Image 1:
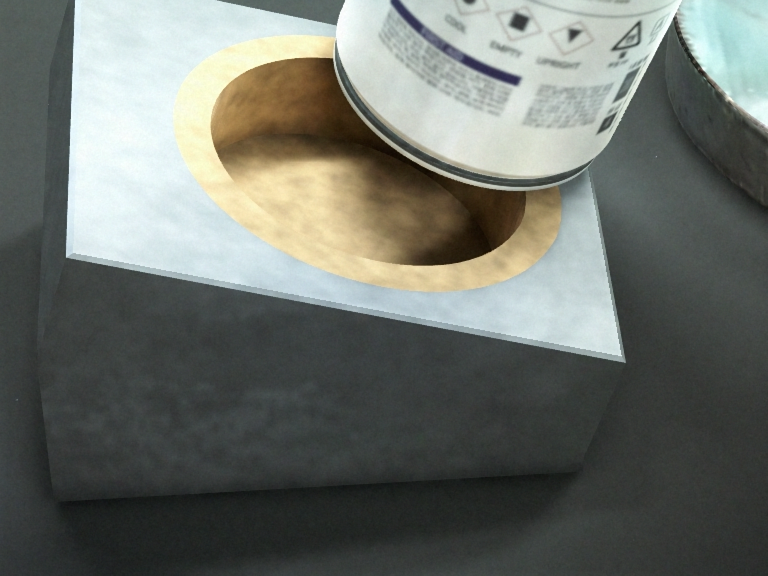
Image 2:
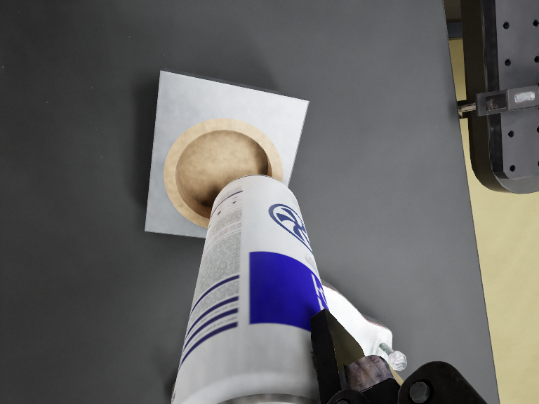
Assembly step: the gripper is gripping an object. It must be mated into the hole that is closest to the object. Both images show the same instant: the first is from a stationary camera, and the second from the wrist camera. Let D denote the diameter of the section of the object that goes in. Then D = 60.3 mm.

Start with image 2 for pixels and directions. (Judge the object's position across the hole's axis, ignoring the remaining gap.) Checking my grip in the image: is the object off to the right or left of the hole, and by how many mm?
Right, 16 mm
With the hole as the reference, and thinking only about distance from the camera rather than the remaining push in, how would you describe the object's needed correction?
Closer to the camera
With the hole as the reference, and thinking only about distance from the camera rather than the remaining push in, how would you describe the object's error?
Further from the camera than the target
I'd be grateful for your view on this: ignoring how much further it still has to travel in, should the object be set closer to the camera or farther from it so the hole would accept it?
closer
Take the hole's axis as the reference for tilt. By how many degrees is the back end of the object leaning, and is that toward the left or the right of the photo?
5°, toward the left.
